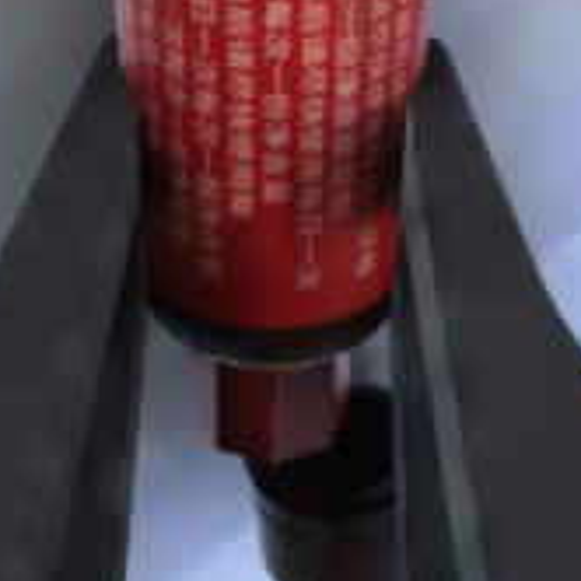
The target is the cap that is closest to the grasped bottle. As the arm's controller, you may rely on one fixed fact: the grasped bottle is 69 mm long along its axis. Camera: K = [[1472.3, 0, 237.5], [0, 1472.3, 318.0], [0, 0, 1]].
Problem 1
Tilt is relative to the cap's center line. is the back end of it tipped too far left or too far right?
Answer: right
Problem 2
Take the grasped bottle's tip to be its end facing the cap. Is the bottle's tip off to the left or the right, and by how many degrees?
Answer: The left, 7°
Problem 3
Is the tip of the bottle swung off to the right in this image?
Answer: No.
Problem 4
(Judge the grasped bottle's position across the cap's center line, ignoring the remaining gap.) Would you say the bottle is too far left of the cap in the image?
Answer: Yes
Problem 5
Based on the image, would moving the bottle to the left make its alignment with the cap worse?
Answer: Yes
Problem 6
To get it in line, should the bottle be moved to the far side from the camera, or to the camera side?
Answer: To the far side from the camera, 1.2 mm.
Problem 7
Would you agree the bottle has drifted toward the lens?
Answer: Yes
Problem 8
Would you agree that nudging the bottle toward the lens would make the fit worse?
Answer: Yes
